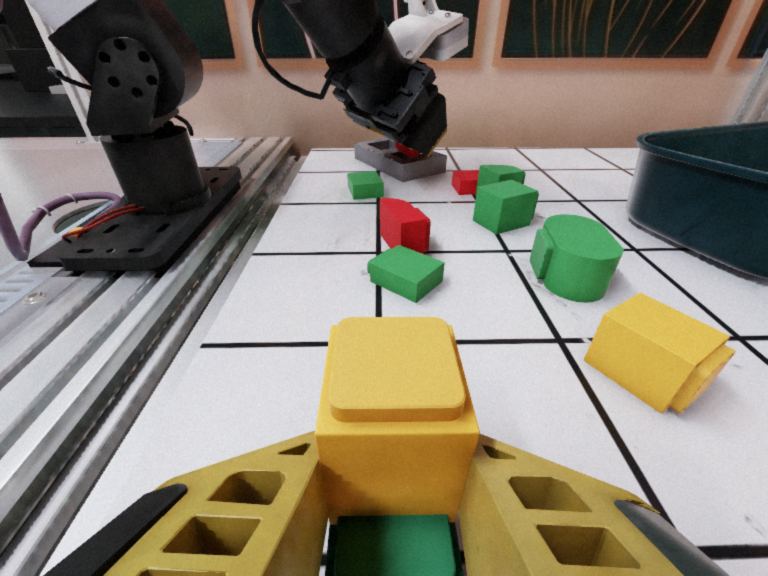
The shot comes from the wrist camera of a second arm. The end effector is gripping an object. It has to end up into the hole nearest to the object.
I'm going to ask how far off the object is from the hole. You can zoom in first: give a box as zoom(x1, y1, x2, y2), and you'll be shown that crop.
zoom(370, 100, 470, 200)
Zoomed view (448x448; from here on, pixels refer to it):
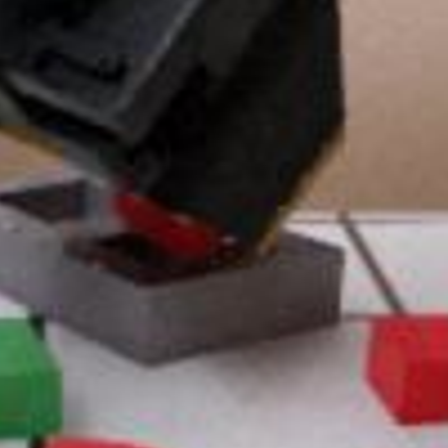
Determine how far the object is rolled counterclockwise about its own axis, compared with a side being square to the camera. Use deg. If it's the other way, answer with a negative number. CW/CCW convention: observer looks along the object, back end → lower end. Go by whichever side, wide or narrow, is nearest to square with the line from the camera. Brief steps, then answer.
Across its lower end, its midline runs from (147, 238) to (245, 195)
Square to the camera, that would run from (136, 220) to (257, 213)
So it's rolled about 35° counterclockwise
Answer: 35
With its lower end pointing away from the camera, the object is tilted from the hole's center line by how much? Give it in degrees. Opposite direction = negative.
16
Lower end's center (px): (197, 216)
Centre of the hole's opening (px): (182, 245)
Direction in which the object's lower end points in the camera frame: [0.08, 0.63, 0.77]
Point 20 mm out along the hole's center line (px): (185, 165)
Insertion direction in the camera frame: [0.01, 0.82, 0.58]
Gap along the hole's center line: 7.9 mm
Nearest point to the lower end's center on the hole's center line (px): (184, 214)
